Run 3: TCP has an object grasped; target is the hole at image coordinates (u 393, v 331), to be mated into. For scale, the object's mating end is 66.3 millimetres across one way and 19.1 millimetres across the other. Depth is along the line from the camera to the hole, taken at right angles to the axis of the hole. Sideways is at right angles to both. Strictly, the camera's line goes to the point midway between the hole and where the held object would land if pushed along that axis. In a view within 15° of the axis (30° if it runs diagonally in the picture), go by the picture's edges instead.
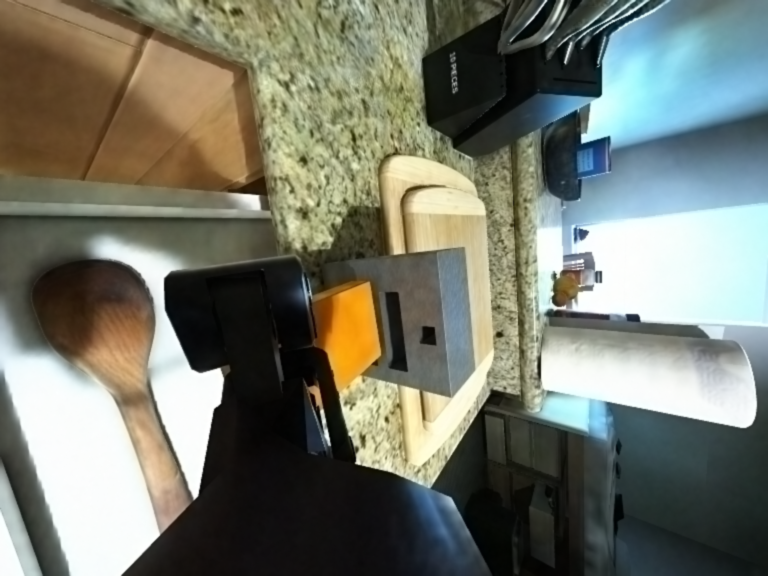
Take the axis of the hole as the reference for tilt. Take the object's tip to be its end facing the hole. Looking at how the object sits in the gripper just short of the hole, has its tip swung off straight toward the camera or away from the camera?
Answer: Its tip has swung 5° away from the camera.
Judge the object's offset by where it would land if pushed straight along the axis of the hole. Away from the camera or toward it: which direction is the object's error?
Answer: Away from the camera.
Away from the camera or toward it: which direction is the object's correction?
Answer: Toward the camera.
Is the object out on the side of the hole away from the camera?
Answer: Yes
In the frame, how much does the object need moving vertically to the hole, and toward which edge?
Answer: 20 mm, toward the bottom edge
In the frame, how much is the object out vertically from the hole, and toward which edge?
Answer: 20 mm, toward the top edge
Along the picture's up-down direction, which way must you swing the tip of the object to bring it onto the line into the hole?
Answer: Downward
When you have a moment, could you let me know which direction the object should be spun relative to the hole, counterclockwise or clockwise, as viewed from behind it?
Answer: Counterclockwise
